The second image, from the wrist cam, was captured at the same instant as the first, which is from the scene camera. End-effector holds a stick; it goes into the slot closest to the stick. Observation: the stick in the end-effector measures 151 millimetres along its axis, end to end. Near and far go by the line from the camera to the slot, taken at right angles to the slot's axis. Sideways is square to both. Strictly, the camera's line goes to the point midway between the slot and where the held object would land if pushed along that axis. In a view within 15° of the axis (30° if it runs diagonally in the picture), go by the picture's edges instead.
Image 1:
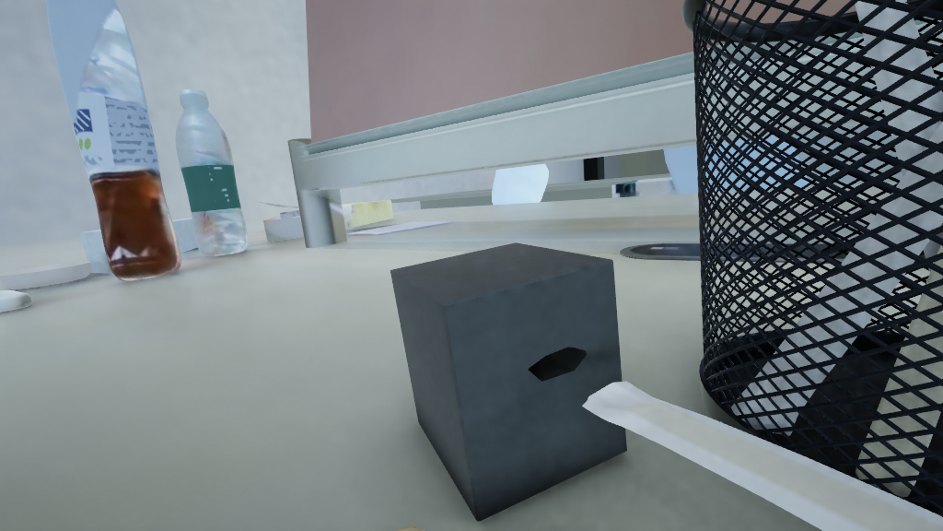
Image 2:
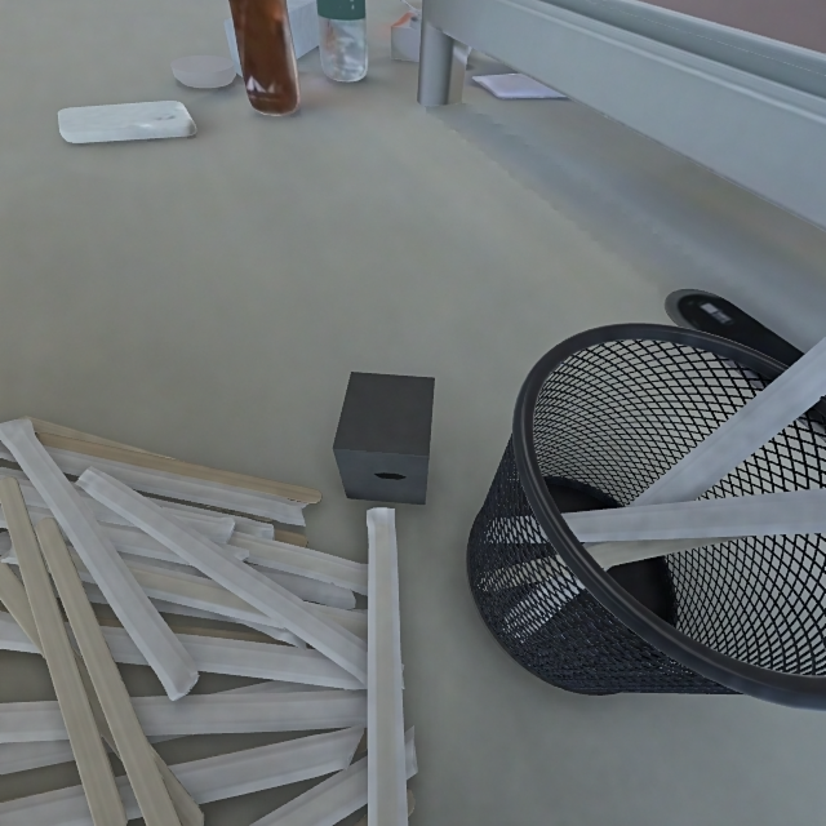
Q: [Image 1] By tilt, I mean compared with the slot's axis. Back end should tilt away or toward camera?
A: toward
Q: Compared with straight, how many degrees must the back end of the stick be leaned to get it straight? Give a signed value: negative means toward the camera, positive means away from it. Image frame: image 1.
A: -7°
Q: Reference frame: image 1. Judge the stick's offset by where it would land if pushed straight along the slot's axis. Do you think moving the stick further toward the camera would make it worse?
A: Yes
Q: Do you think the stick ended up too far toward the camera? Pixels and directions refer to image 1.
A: Yes
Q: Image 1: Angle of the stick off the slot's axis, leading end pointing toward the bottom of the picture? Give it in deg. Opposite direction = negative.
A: 5
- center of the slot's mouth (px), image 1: x=558, y=363
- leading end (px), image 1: x=601, y=393
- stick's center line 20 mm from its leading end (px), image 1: x=735, y=456
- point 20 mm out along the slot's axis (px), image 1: x=637, y=410
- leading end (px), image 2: x=381, y=508
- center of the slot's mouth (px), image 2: x=389, y=476
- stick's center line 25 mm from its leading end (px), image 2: x=382, y=577
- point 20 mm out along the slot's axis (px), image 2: x=383, y=523
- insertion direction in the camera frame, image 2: [0.09, -0.80, 0.60]
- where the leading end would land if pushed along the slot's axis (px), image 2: x=385, y=475
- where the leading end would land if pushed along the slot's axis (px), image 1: x=551, y=362
